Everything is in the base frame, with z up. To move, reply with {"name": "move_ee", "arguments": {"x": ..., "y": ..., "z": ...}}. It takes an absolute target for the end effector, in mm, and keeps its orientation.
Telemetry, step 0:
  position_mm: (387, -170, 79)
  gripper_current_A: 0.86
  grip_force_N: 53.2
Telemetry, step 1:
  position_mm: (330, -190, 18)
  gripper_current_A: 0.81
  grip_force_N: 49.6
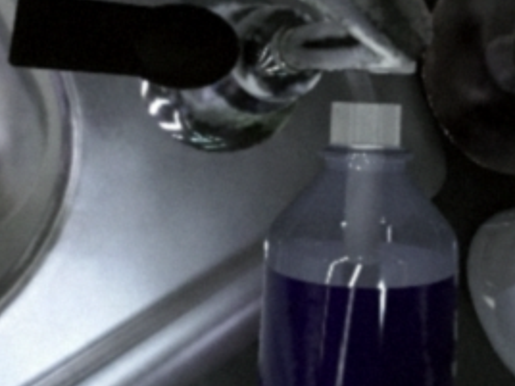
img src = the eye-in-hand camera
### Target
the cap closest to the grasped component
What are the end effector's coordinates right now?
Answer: (330, -190, 18)

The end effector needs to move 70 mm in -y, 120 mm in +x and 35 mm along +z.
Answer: {"name": "move_ee", "arguments": {"x": 450, "y": -260, "z": 53}}

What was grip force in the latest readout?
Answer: 49.6 N

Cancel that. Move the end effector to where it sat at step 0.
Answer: {"name": "move_ee", "arguments": {"x": 387, "y": -170, "z": 79}}
